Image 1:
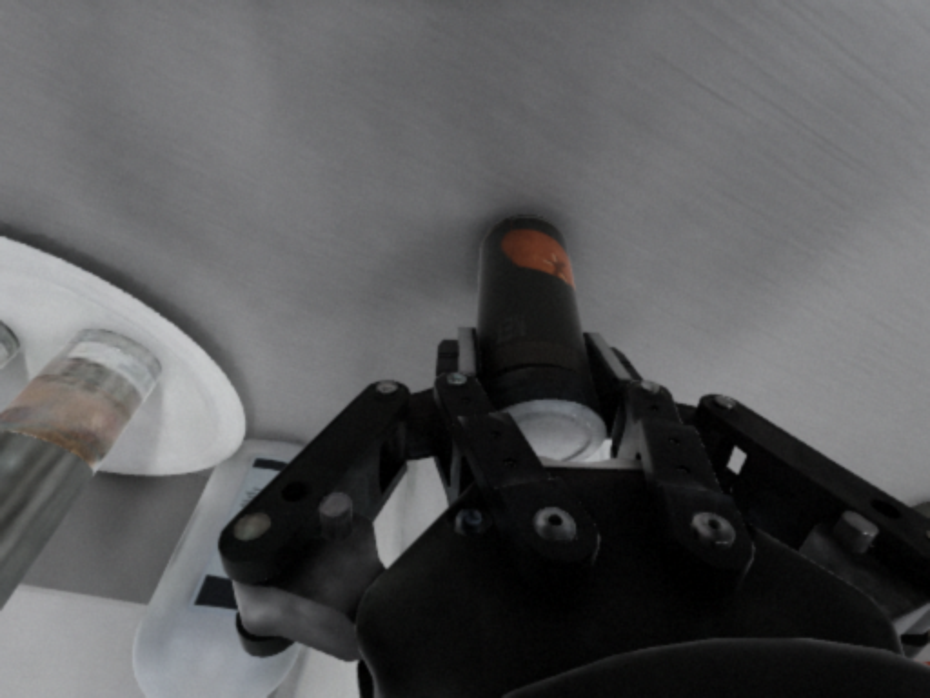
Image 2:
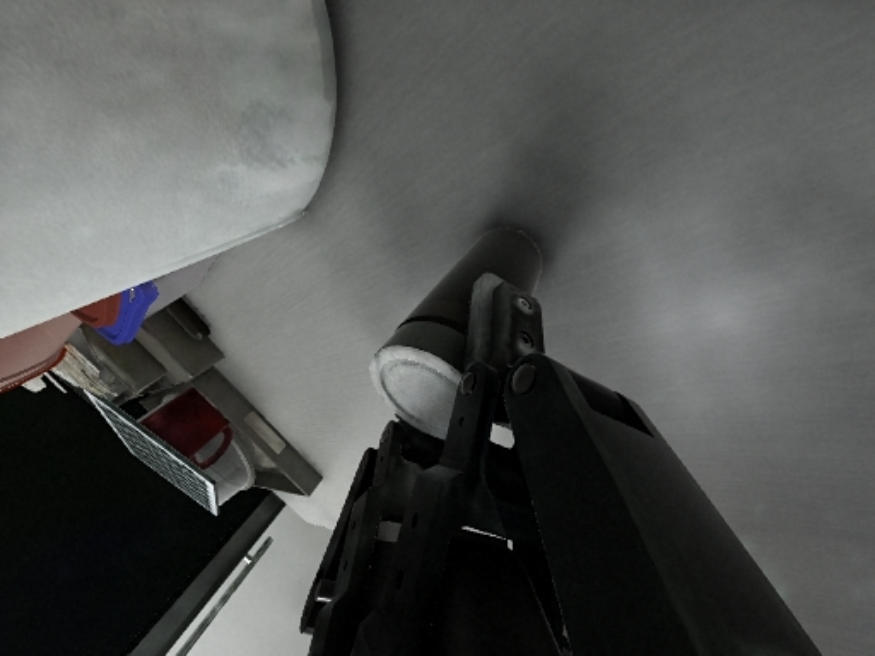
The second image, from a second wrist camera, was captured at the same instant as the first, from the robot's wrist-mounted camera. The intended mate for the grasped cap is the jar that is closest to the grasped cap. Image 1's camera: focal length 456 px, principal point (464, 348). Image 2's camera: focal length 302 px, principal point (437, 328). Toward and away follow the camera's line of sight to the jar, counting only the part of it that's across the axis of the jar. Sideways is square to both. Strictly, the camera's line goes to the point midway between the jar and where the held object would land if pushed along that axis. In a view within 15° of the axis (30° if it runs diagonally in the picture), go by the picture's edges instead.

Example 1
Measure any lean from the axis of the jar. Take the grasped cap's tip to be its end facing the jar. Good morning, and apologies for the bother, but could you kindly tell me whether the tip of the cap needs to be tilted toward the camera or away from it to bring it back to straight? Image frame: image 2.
Away

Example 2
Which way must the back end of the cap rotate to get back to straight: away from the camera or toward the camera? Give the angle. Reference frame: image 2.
Toward the camera, 4°
